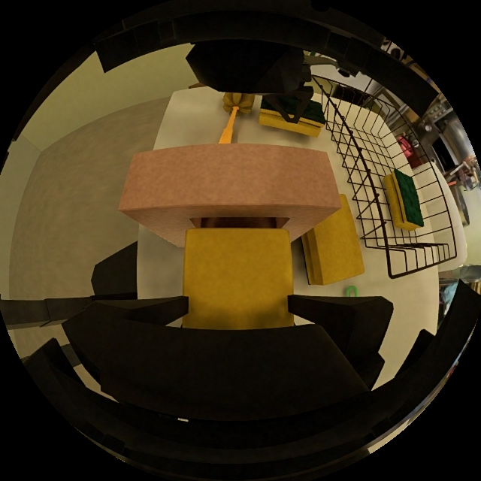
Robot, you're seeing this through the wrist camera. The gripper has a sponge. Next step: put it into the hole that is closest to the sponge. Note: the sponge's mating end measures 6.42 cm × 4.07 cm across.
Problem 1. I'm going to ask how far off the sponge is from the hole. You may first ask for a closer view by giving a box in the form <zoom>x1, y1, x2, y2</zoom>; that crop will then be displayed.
<zoom>110, 170, 340, 400</zoom>
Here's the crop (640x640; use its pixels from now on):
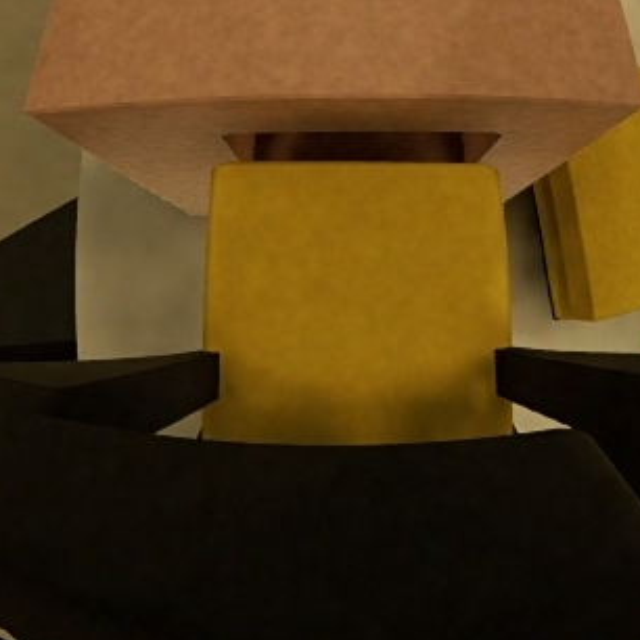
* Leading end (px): [354, 186]
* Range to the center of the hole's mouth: 12.5 cm
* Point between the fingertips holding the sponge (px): [356, 370]
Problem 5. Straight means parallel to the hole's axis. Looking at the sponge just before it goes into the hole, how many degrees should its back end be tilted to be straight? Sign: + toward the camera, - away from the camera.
-4.4°
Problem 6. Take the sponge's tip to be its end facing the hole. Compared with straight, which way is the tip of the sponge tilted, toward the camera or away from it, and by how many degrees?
Away from the camera, 4.4°
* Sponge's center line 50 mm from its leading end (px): [356, 387]
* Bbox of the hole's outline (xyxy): [219, 132, 505, 179]
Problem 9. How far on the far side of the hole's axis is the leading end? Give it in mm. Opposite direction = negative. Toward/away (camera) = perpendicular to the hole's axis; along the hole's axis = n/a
-1.7
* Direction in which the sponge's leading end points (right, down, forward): [-0.01, -0.96, 0.29]
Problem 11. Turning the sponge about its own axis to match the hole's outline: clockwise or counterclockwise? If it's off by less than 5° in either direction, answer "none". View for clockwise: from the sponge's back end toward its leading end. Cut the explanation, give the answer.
none
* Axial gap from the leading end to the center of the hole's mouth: 7.8 mm
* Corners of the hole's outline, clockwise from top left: [219, 133], [505, 132], [463, 177], [253, 179]
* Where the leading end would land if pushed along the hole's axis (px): [354, 156]
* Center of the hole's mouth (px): [361, 158]
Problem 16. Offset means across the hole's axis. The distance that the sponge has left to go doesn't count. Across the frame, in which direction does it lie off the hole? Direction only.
left
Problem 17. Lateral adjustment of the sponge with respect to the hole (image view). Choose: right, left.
Right
